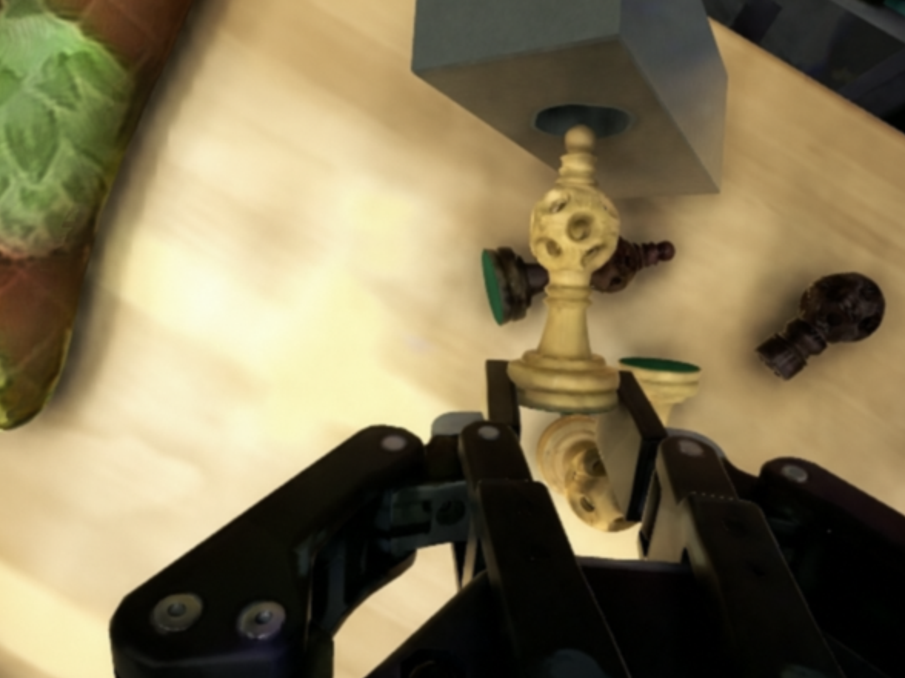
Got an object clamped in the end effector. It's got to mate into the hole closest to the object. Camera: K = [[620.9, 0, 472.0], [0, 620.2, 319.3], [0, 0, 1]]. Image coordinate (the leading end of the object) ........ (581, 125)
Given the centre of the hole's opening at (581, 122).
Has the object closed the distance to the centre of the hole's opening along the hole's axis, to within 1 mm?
Yes
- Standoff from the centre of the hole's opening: 0.8 mm
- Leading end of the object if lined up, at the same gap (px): (581, 125)
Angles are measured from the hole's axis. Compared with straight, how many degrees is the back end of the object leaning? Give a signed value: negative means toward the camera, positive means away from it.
+5°
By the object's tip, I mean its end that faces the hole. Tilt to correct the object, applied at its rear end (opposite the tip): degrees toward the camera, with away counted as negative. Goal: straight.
5°
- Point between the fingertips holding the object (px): (552, 395)
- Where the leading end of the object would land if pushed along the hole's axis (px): (581, 122)
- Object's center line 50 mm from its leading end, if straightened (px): (567, 330)
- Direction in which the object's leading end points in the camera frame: [0.06, -1.00, -0.07]
